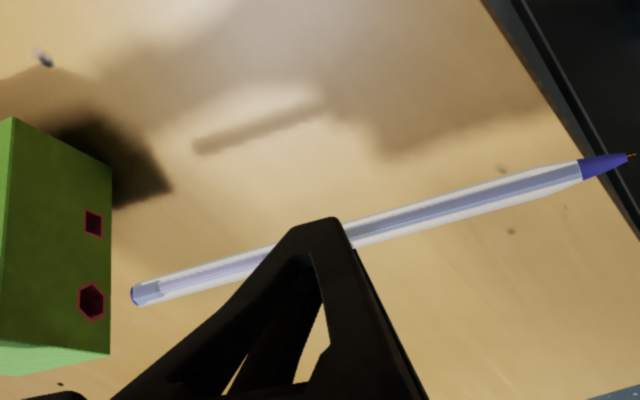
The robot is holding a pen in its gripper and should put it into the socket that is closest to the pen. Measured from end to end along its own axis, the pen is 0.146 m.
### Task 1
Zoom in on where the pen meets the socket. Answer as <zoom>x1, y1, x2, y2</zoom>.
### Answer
<zoom>30, 200, 230, 400</zoom>
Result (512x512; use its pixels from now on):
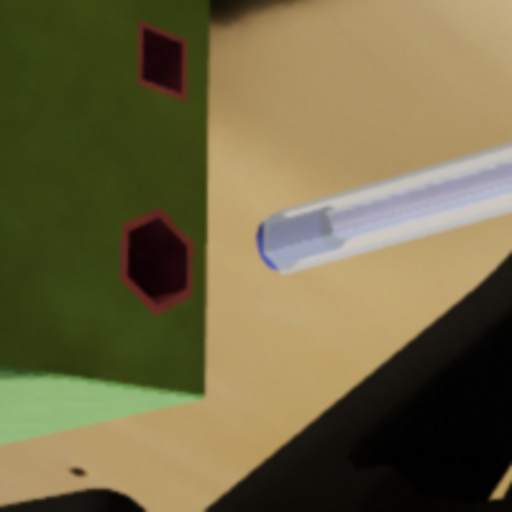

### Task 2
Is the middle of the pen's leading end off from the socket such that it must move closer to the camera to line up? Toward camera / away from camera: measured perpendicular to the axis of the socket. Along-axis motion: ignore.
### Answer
No

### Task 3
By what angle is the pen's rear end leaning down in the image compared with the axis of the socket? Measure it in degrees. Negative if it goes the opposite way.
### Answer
-1

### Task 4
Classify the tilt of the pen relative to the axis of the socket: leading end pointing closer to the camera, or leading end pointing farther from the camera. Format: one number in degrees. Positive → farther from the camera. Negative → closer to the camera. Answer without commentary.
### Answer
0

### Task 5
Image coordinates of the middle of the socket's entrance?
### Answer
(158, 260)

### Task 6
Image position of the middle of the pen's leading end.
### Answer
(272, 247)

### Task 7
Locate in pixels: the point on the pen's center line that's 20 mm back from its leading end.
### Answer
(409, 209)

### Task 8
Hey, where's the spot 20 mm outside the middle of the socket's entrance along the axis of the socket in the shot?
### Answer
(286, 226)

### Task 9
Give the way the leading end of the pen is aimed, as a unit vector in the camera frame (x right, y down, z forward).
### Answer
[-0.90, 0.28, 0.33]

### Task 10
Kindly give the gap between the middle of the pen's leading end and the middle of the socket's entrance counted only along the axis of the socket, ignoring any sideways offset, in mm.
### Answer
19

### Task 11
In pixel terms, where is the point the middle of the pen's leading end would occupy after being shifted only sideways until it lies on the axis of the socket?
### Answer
(277, 229)

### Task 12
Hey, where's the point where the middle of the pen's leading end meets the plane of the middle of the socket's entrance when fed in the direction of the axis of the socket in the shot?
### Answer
(152, 279)
